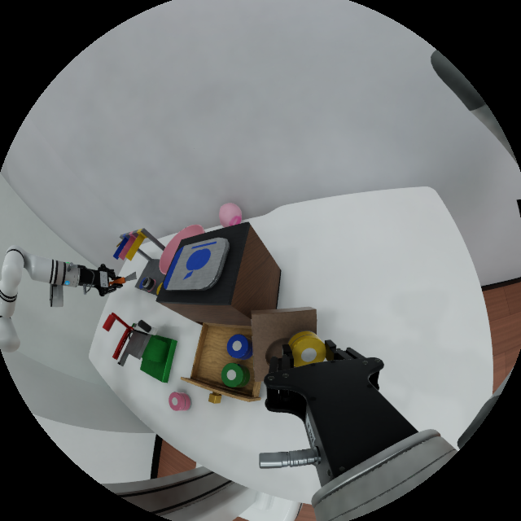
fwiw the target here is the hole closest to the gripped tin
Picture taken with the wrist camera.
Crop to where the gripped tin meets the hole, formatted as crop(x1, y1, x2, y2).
crop(250, 260, 380, 390)
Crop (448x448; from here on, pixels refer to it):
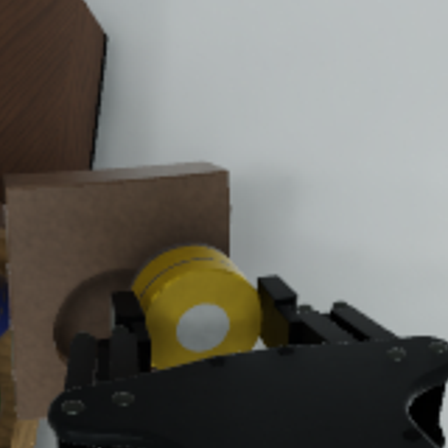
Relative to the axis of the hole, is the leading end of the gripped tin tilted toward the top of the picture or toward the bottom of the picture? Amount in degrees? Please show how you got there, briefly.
Leading end at (184, 294)
20 mm back along its center line: (197, 318)
If it were straight, that would be at (203, 315)
The difference has a component of 3.0 px toward the bottom of the picture
At about 2.97 px/mm, that's 3.0 / 2.97 = 1.0 mm
Its tail end leans asin(1.0 / 20) = 3° that way, so its leading end points toward the top of the picture
Answer: 3° up
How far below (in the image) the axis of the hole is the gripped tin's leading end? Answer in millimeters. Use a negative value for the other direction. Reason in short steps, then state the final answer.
Leading end at (184, 294), hole at (118, 329)
Gap along the axis ≈ 3.9 mm
Pushed straight in, it lands at (180, 290)
Its miss has a component of 33.4 px toward the top of the picture
Scale that way ≈ 2.69 px/mm
Offset = 33.4 / 2.69 = 12.4 mm
Answer: -12.4
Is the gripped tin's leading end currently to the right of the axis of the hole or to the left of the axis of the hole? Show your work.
Leading end at (184, 294), hole at (118, 329)
Gap along the axis ≈ 3.9 mm
Pushed straight in, it lands at (180, 290)
Its miss has a component of 61.2 px to the right
Scale that way ≈ 2.9 px/mm
Offset = 61.2 / 2.9 = 21.1 mm
Answer: right
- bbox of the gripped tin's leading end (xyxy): [128, 242, 238, 343]
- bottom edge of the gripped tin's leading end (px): (181, 343)
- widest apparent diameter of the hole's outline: 131 px
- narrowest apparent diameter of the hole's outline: 113 px
